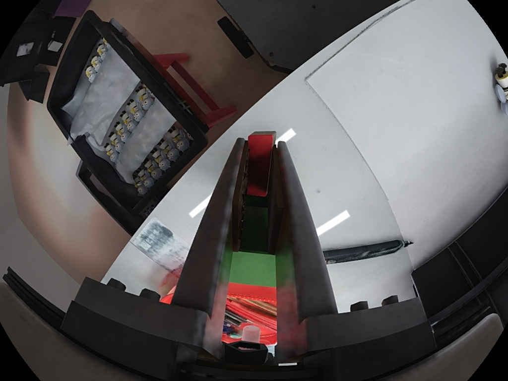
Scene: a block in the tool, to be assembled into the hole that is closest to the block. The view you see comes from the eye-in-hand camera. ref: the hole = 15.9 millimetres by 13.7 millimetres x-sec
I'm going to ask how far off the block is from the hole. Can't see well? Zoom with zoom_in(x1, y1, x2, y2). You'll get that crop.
zoom_in(220, 110, 350, 240)
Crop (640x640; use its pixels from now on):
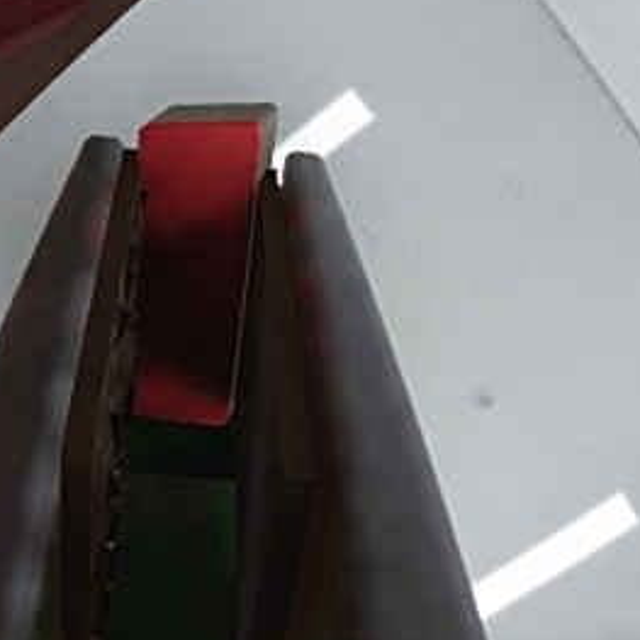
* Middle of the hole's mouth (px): (186,442)
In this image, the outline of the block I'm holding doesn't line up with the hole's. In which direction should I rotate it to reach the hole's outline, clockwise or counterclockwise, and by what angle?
Counterclockwise, 11.6°.
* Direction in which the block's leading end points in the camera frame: [-0.05, 0.85, 0.52]
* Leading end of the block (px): (187,403)
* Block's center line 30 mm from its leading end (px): (204,145)
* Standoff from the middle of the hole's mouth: 5.1 mm
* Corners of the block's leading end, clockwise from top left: (153,375), (244,393), (224,435), (127,414)
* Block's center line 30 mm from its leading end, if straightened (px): (204,144)
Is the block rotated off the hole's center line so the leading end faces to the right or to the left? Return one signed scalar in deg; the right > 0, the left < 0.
-0.1
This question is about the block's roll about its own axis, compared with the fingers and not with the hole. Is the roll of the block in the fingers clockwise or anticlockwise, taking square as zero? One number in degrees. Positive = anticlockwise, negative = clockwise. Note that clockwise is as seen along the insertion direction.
-15.3
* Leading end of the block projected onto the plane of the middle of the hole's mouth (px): (184,441)
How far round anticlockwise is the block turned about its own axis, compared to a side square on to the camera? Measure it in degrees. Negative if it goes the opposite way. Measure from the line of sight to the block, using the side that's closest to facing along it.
-14.2
